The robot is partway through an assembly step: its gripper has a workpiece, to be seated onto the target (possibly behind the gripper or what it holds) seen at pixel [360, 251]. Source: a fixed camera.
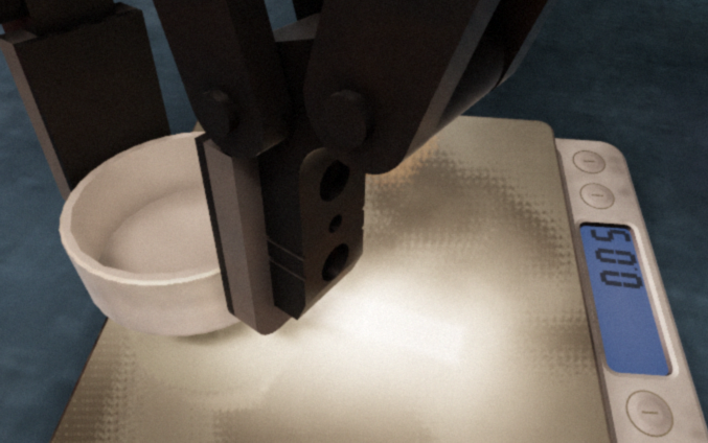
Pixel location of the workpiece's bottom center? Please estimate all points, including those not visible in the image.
(201, 253)
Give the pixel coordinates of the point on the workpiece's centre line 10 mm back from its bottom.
(190, 217)
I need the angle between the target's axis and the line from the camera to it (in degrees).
35.4
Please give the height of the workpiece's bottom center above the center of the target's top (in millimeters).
9.4
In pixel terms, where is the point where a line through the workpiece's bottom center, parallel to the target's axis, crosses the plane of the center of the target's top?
(211, 279)
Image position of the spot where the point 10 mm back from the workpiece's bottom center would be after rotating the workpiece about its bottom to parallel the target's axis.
(189, 222)
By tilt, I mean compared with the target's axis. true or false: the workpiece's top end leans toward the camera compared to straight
false
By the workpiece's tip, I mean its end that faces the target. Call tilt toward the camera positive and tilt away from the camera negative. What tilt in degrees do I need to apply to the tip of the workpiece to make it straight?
-7.2°
